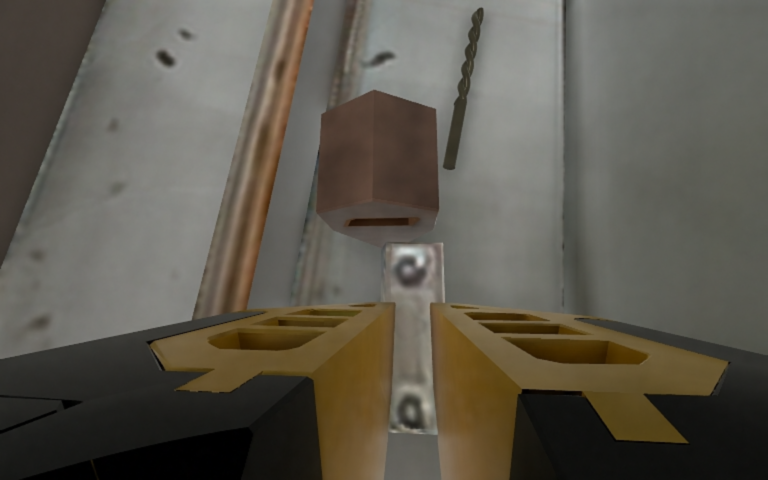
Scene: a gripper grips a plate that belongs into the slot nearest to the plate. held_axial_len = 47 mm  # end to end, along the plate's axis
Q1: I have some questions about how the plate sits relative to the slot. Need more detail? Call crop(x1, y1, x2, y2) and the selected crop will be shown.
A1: crop(240, 140, 570, 470)
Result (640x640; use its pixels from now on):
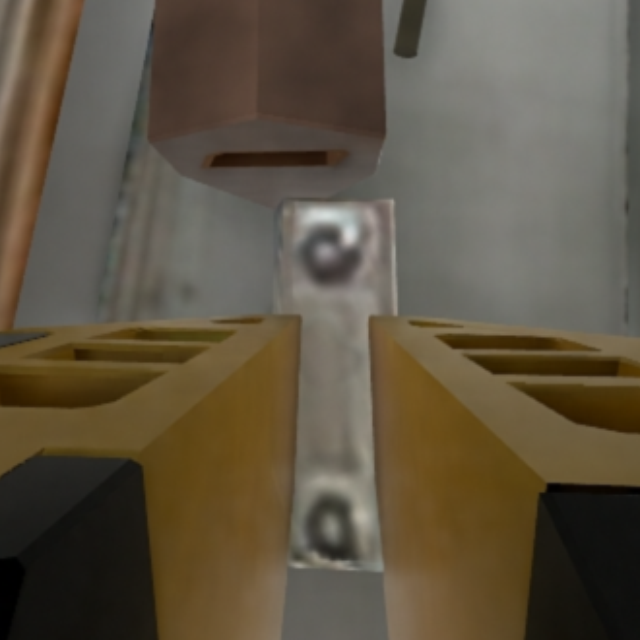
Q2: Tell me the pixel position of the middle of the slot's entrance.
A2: (271, 159)
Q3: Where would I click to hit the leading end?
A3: (332, 199)
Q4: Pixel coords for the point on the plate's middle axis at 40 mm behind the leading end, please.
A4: (334, 515)
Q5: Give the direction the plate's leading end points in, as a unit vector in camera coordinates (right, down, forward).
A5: [0.01, -0.97, 0.24]
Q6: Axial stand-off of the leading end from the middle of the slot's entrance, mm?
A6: 5 mm
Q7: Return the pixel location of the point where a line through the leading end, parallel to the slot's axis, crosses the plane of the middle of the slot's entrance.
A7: (331, 164)
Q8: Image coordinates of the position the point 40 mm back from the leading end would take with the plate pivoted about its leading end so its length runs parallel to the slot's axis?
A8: (335, 513)
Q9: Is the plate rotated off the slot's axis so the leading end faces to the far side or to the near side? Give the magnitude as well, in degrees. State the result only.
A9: far side, 1.3°
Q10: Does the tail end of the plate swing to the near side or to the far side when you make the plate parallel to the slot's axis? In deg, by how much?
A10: far side, 1.3°
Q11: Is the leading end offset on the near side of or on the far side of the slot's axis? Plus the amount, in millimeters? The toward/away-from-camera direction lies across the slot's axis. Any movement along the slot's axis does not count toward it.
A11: far side, 3 mm
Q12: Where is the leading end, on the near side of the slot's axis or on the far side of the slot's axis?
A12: far side
